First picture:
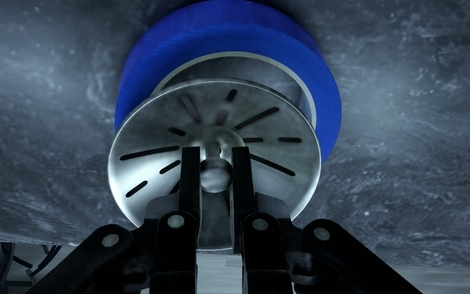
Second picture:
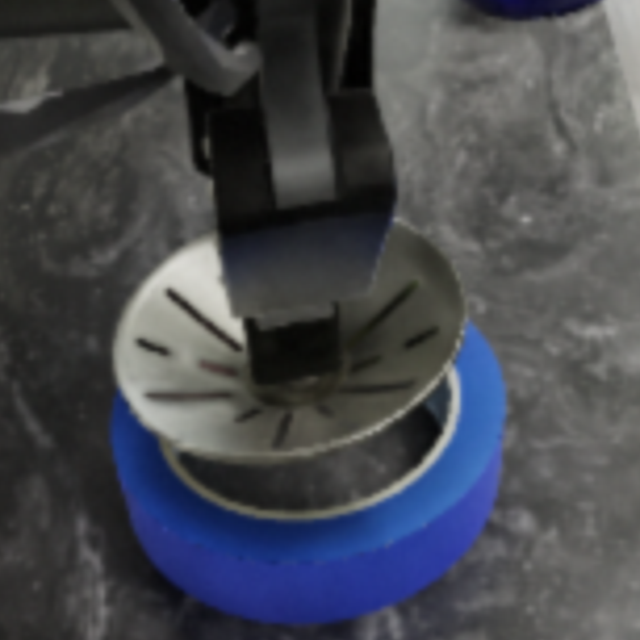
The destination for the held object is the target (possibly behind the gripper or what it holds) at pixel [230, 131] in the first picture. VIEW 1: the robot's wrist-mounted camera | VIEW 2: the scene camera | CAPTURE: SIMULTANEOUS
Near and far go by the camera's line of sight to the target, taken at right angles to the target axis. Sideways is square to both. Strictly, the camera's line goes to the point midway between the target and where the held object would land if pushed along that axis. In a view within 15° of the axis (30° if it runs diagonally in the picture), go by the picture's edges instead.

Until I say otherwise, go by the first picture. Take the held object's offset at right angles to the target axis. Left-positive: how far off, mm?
8.0 mm

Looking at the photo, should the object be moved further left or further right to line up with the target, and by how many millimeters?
Further right, 8.0 mm

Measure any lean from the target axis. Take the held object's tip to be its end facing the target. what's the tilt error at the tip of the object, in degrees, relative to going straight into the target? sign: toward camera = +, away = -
-4°

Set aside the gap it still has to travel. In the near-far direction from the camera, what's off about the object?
It's too near the camera.

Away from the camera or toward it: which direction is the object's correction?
Away from the camera.
